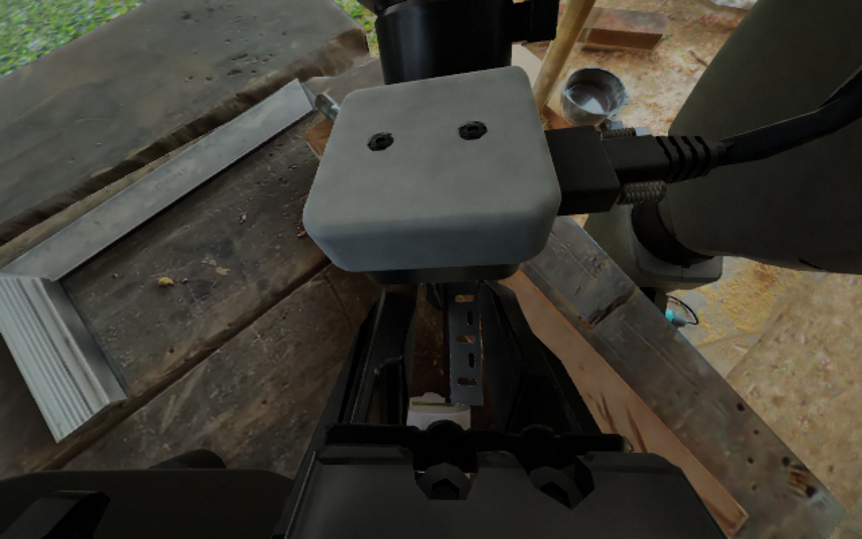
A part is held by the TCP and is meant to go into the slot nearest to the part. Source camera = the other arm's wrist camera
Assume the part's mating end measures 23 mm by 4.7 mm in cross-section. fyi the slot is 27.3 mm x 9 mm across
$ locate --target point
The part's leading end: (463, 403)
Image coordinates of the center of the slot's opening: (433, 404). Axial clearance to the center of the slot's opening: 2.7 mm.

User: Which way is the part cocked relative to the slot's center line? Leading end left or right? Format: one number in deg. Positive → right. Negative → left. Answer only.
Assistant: 3
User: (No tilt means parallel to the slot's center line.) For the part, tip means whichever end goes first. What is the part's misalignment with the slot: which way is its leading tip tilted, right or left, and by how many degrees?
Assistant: Right, 3 degrees
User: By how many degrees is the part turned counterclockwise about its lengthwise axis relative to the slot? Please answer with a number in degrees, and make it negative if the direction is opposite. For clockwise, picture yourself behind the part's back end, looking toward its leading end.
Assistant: -16
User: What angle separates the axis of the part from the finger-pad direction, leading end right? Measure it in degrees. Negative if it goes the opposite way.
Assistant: 1
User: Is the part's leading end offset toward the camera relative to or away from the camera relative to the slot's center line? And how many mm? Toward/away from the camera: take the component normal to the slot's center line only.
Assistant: Unclear from this view: probably between 16.0 mm toward and 1.0 mm toward. I'd look again from closer, or from another side.
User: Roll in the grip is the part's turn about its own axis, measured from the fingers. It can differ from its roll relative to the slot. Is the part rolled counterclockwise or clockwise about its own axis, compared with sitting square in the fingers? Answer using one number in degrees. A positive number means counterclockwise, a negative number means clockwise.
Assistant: -5
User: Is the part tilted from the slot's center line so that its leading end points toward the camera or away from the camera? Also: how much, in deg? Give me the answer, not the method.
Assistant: Away, 5°
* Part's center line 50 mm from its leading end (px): (461, 319)
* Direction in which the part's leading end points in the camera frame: [0.01, 0.99, -0.16]
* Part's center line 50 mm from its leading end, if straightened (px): (465, 319)
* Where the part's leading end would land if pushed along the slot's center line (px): (463, 408)
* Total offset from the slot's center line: 19.2 mm
